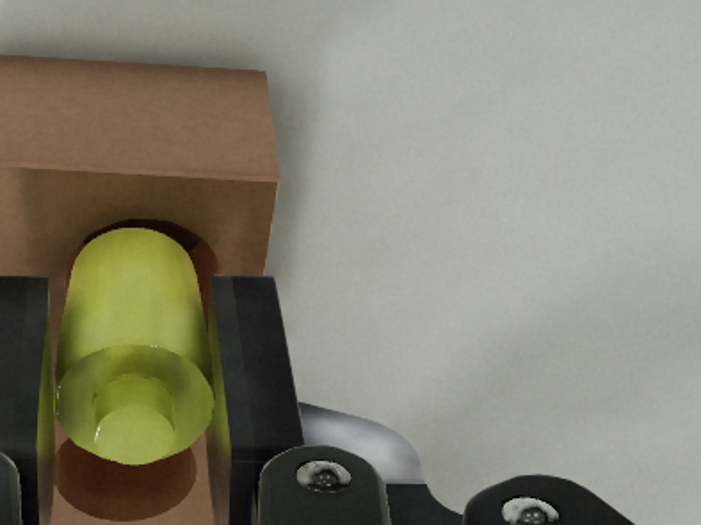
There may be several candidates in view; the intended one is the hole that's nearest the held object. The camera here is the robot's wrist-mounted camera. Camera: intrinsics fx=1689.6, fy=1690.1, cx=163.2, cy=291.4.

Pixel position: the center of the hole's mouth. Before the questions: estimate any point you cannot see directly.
(143, 283)
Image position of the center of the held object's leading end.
(133, 276)
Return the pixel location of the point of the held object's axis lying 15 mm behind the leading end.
(133, 355)
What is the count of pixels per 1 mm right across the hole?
8.0
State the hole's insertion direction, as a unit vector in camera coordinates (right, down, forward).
[-0.02, -0.63, 0.78]
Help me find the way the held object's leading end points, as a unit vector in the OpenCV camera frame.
[-0.02, -0.62, 0.79]
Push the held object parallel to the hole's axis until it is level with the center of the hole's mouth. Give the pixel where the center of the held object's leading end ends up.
(133, 264)
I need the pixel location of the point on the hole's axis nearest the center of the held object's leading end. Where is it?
(144, 296)
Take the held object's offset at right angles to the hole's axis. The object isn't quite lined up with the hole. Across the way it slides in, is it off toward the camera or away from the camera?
toward
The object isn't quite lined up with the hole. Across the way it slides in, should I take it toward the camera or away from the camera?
away
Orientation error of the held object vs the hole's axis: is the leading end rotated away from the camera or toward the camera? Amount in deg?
1° away
